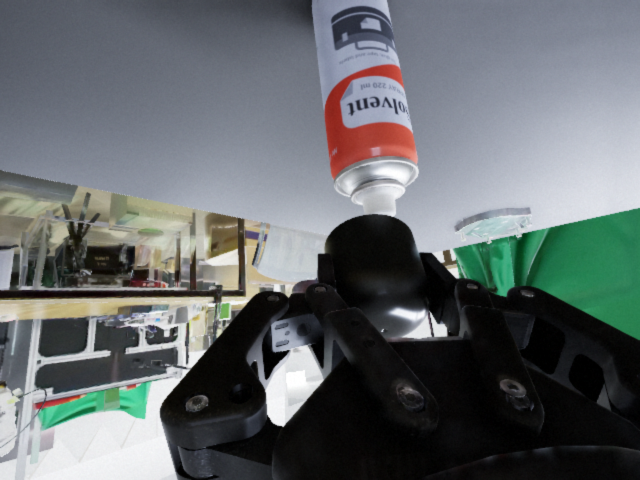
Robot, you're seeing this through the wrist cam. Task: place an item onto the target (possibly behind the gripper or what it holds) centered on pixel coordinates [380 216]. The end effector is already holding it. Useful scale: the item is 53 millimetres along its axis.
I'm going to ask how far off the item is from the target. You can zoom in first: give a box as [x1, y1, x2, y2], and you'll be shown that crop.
[250, 150, 450, 350]
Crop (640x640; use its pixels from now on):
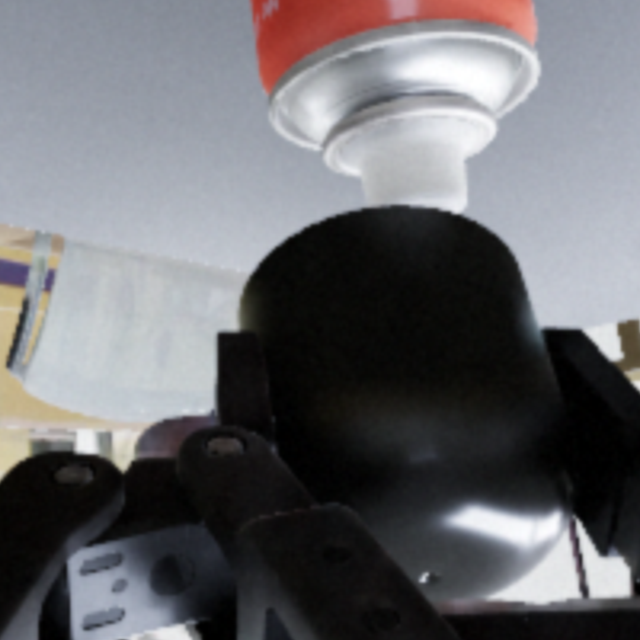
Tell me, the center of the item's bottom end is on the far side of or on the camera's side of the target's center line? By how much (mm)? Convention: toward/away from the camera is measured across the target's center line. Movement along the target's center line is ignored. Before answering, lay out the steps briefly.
Leading end at (379, 312), target at (419, 213)
Gap along the axis ≈ 16.6 mm
Pushed straight on, it lands at (367, 226)
Its miss has a component of 4.7 px away from the camera
Scale that way ≈ 1.58 px/mm
Offset = 4.7 / 1.58 = 3.0 mm
Answer: Far side, 3.0 mm
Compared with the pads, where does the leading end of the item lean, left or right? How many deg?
0 degrees
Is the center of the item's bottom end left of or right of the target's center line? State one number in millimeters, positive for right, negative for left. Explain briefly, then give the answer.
Leading end at (379, 312), target at (419, 213)
Gap along the axis ≈ 16.6 mm
Pushed straight on, it lands at (367, 226)
Its miss has a component of 53.1 px left
Scale that way ≈ 5.48 px/mm
Offset = 53.1 / 5.48 = 9.7 mm
Answer: -9.7
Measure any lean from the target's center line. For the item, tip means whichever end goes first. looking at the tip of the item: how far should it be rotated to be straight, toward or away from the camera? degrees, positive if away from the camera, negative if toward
-30°
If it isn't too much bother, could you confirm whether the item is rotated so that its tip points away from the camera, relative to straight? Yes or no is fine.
Yes
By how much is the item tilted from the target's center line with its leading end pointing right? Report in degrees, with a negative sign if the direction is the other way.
-3
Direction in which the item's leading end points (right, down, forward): [-0.03, -0.71, 0.70]
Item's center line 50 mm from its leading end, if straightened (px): (419, 595)
